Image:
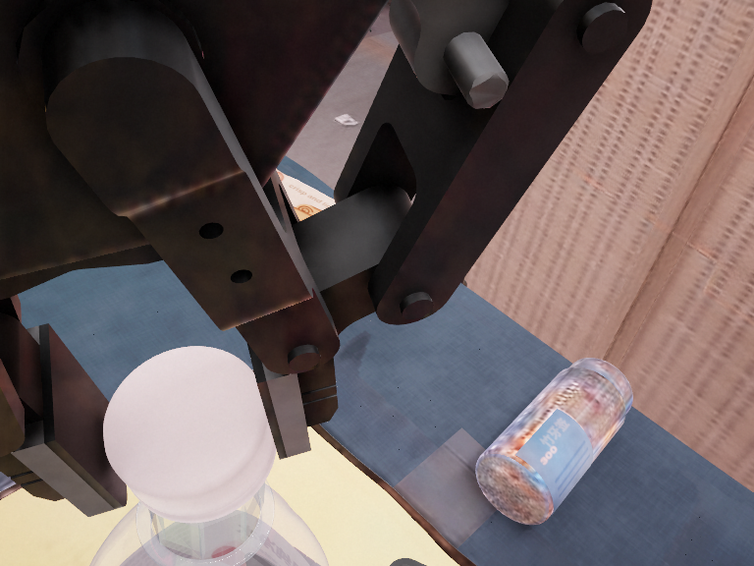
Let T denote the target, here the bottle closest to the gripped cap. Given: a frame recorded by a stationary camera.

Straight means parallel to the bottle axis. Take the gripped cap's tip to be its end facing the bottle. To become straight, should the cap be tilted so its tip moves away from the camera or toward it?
It should be tilted so its tip moves toward the camera.

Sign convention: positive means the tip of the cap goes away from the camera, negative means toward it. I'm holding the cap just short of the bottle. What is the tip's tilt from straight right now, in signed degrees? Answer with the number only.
12

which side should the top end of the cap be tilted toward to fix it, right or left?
right

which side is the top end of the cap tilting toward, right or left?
left

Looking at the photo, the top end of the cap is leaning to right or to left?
left
